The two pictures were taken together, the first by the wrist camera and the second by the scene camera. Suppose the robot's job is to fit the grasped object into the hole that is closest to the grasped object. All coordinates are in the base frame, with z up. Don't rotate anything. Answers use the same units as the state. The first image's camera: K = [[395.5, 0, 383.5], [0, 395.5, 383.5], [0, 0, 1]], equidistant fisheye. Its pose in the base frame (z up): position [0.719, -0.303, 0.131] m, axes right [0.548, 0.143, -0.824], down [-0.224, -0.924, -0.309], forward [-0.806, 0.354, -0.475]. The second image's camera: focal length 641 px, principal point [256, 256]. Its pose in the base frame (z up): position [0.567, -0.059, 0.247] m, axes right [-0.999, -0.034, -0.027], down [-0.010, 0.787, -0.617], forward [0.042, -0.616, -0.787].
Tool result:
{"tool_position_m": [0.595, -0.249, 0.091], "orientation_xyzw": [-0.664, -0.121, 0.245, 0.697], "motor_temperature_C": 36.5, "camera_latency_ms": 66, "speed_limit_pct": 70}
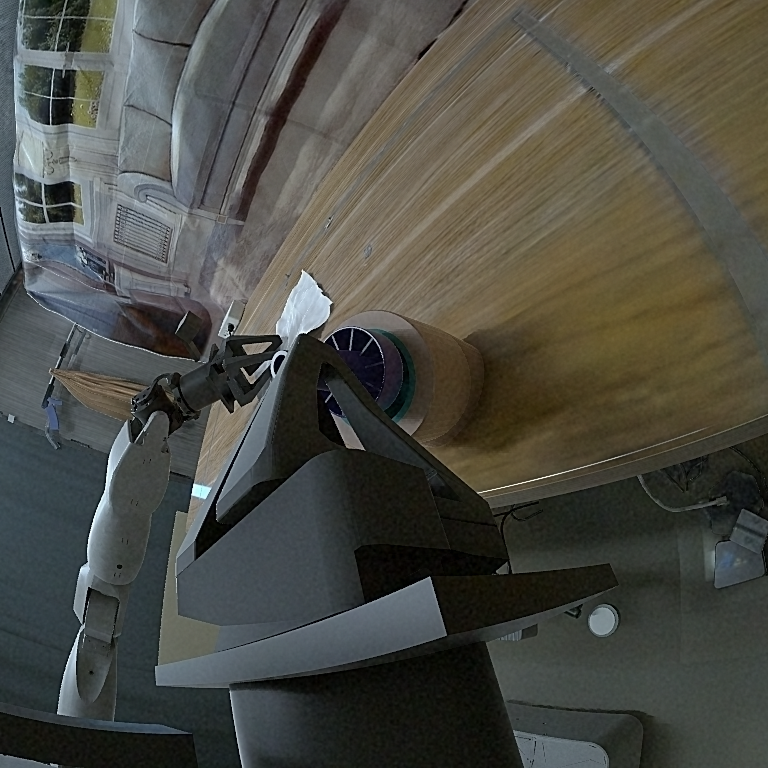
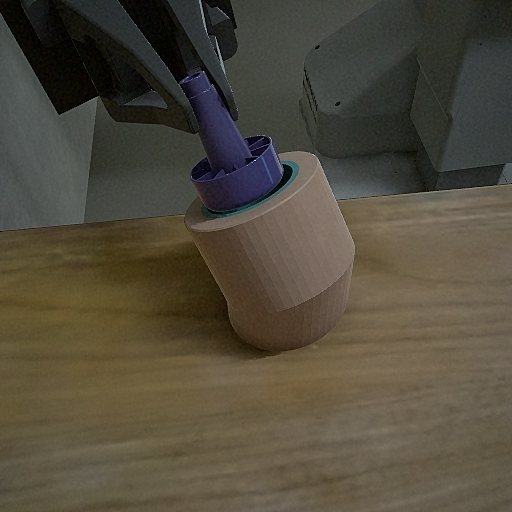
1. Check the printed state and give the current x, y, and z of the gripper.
[0.595, -0.249, 0.091]
